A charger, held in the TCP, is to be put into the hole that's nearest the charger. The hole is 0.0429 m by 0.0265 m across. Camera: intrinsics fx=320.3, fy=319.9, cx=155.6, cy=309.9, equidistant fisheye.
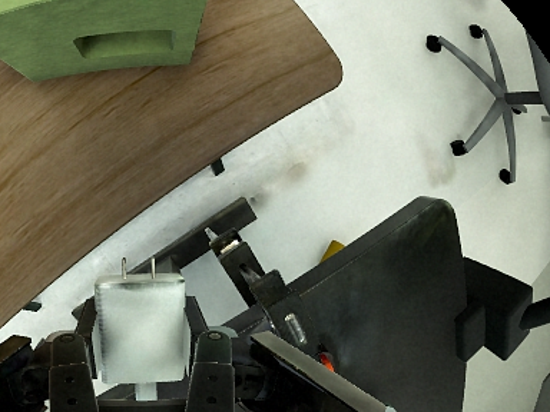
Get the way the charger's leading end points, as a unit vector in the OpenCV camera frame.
[-0.03, -0.96, -0.28]
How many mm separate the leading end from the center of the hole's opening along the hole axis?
98.8 mm
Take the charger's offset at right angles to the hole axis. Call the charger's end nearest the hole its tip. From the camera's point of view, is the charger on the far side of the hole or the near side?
The near side
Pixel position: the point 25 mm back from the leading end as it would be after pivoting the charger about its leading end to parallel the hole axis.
[142, 310]
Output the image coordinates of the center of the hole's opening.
[126, 44]
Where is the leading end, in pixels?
[138, 257]
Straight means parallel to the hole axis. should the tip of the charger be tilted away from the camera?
no
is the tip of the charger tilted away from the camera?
yes
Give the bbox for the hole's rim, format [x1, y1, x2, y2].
[70, 28, 176, 59]
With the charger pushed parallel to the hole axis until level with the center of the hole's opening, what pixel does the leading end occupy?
[125, 41]
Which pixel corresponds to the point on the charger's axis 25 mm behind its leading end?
[140, 312]
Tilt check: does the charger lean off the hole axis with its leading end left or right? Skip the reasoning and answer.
right
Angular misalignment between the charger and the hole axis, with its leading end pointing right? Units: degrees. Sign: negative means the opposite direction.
+2
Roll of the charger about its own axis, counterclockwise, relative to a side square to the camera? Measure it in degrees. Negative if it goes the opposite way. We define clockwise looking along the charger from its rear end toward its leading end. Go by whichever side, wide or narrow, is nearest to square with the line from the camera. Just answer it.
+1
